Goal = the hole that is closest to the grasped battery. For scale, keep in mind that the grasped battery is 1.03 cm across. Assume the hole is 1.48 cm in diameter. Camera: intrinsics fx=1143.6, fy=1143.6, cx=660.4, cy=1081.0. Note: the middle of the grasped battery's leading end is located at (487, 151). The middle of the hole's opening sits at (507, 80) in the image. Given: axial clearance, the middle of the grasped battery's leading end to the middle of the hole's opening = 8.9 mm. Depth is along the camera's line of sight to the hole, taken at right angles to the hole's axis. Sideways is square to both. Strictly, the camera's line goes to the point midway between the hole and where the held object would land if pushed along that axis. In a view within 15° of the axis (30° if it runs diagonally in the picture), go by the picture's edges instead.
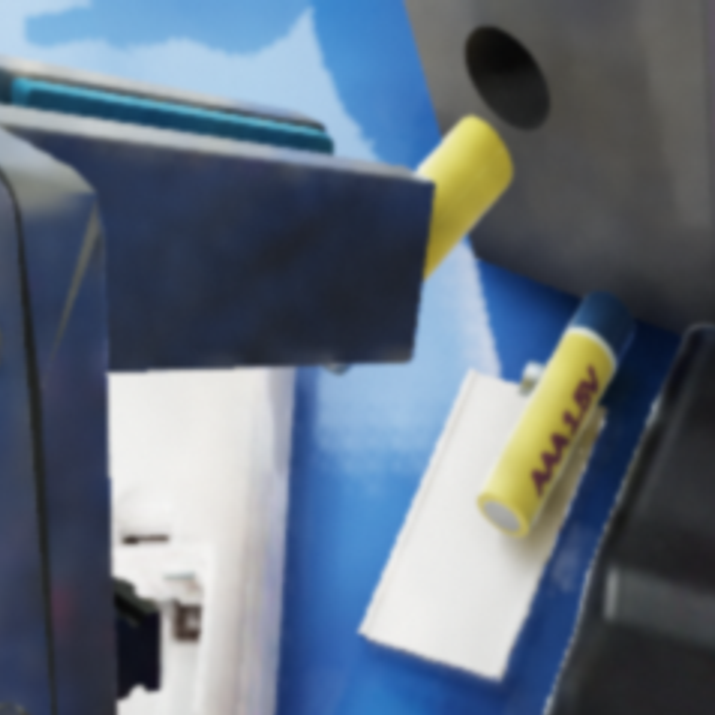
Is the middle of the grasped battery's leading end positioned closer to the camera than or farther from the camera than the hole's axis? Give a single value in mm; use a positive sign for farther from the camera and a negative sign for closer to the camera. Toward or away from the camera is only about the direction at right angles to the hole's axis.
3.1
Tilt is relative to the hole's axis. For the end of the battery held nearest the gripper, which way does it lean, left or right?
left
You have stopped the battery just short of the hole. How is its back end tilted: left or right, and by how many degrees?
Left, 7°
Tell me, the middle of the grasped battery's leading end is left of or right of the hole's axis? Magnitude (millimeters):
right, 2.7 mm
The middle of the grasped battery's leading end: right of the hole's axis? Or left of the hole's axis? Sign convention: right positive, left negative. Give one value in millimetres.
2.7
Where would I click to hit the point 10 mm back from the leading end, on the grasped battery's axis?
(449, 194)
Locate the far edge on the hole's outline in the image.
(490, 109)
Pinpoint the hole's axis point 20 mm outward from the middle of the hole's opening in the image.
(445, 180)
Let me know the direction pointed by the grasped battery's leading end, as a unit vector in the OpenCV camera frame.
[0.57, -0.81, 0.16]
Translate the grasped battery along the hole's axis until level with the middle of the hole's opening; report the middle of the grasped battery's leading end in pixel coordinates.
(514, 107)
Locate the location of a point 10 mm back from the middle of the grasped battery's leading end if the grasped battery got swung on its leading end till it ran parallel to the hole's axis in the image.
(456, 200)
